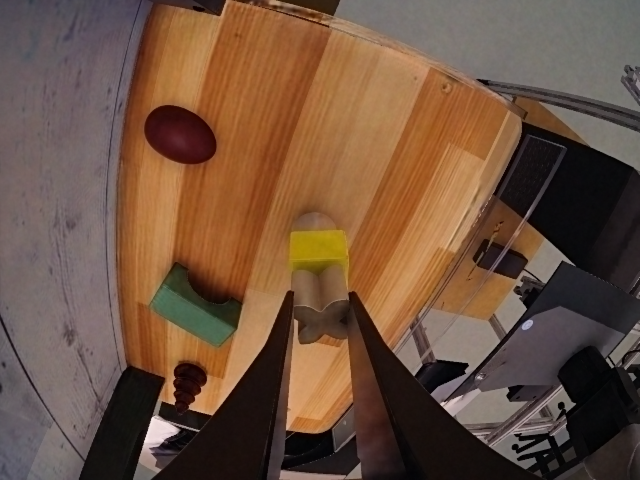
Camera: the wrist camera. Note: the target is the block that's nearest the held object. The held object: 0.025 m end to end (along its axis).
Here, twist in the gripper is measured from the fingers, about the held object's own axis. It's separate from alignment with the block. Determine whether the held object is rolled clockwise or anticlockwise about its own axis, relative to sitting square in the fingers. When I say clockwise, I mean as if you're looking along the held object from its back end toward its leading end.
Anticlockwise
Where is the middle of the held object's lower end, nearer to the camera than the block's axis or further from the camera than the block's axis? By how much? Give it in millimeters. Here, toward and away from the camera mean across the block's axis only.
Nearer, 0.4 mm
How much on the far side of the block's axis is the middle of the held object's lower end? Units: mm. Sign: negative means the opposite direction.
-0.4
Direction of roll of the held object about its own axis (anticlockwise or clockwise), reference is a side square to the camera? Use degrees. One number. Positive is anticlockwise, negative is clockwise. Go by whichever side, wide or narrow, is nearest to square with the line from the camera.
5
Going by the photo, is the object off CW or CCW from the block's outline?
It's off 7° CCW.
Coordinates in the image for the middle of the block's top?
(319, 284)
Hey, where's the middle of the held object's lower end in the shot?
(320, 287)
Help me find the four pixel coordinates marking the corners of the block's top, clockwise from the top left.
(288, 260), (348, 257), (347, 305), (293, 307)
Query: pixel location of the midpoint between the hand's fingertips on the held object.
(318, 294)
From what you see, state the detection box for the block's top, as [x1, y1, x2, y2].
[288, 257, 348, 307]
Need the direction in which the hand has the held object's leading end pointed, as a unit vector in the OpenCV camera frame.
[-0.04, -0.50, 0.87]
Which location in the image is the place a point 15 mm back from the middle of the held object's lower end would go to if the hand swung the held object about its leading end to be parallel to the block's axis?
(321, 307)
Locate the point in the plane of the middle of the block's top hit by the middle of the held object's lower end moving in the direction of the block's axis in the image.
(320, 283)
